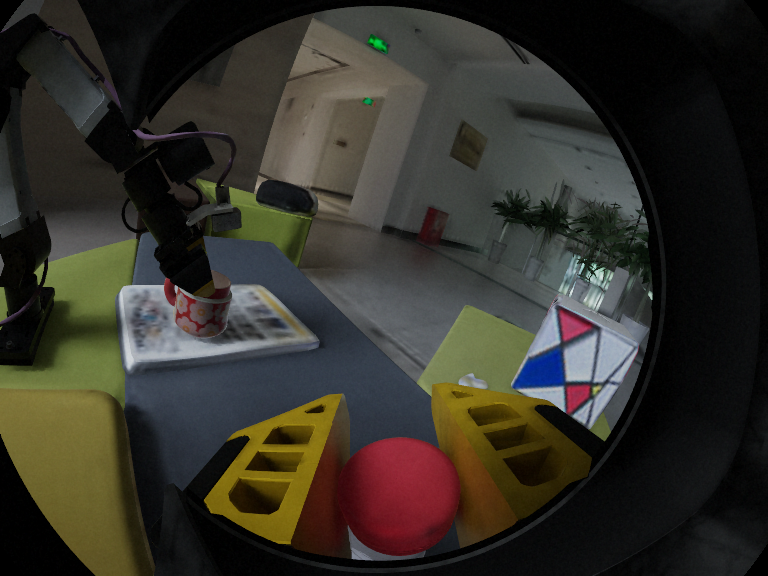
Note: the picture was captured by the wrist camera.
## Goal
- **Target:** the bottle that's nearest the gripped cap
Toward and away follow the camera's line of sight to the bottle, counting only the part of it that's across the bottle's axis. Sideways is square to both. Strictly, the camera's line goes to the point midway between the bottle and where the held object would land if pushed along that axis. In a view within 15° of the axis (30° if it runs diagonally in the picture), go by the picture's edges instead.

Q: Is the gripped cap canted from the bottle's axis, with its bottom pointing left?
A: no
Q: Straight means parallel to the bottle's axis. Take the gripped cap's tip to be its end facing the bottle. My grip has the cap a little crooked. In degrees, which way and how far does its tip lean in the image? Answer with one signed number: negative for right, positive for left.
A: -14°
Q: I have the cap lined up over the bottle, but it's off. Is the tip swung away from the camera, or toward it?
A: Away from the camera.
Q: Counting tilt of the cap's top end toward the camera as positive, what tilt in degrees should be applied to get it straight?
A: -18°
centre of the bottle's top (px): (392, 518)
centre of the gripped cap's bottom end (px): (400, 507)
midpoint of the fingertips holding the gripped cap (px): (389, 401)
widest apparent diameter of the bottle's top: 92 px
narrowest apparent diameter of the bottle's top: 72 px
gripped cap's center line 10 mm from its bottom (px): (399, 492)
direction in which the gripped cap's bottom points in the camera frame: [0.07, 0.89, 0.44]
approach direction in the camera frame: [-0.30, 0.90, 0.30]
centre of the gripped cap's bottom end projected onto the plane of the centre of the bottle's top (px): (392, 518)
